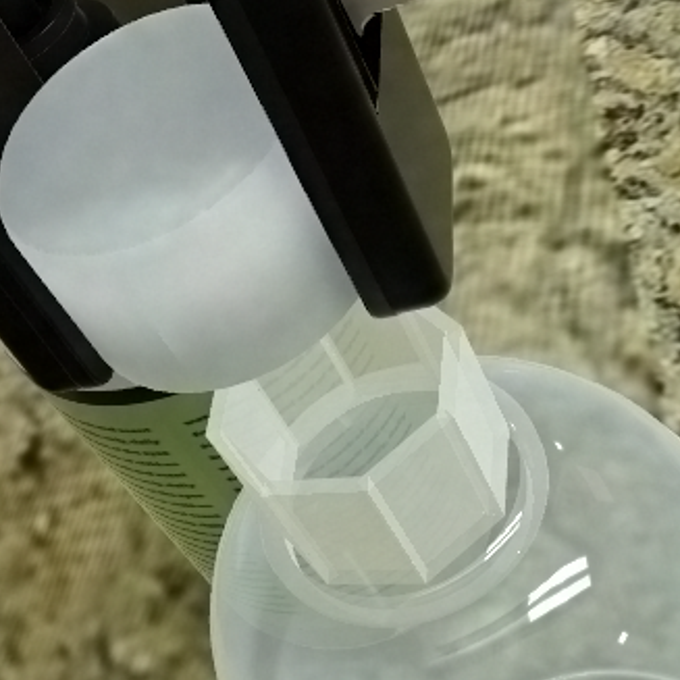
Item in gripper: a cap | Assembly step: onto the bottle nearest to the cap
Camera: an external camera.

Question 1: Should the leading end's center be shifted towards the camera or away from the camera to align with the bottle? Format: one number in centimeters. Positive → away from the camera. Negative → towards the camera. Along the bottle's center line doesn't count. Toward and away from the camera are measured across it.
-1.3

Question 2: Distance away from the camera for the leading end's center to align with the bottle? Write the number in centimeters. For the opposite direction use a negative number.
-1.3

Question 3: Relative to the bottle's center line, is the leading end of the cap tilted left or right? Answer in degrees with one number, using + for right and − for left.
0
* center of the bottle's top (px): (330, 382)
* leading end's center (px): (229, 261)
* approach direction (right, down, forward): [0.46, 0.60, 0.66]
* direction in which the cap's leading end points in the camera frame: [0.47, 0.59, 0.66]
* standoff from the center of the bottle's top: 0.6 cm
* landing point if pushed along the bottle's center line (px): (257, 304)
